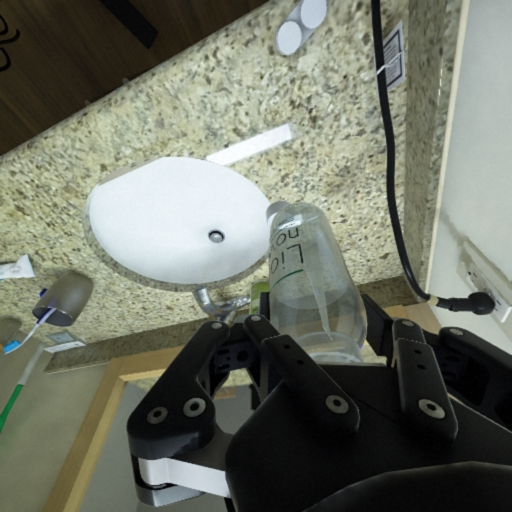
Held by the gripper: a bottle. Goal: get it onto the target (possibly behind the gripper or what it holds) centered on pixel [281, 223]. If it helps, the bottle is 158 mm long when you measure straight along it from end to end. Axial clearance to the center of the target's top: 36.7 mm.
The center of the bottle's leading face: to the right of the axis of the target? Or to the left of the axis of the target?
Right

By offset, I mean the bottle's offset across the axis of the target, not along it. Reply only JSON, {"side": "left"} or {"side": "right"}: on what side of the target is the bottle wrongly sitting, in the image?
{"side": "right"}

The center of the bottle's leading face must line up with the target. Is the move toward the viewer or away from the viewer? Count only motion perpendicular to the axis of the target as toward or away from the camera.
Away

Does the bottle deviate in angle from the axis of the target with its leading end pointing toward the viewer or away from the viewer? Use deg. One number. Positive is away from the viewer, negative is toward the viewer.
6

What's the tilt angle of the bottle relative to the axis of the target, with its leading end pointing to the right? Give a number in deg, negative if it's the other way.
0

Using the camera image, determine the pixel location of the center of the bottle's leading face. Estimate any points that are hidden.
(298, 226)

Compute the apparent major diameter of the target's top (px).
29 px

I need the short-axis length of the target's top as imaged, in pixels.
23 px

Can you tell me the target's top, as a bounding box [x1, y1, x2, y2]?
[267, 211, 295, 234]

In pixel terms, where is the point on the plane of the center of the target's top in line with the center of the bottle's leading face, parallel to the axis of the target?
(294, 206)

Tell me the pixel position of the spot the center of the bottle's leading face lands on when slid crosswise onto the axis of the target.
(283, 244)

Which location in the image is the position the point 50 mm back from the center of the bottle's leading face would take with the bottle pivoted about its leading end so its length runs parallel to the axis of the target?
(305, 263)
